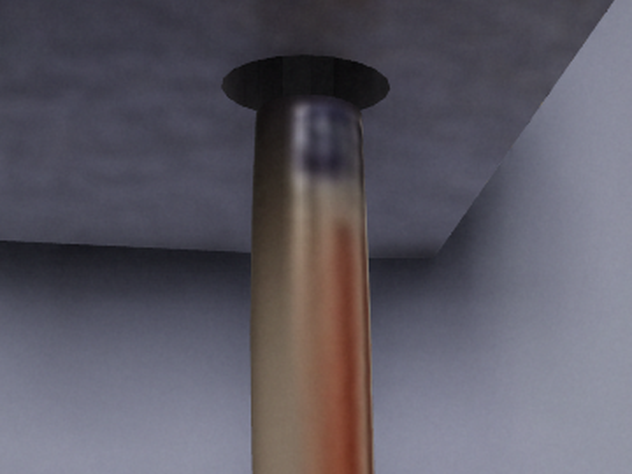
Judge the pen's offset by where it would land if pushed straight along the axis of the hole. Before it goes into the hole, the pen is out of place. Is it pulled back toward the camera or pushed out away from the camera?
Pulled back
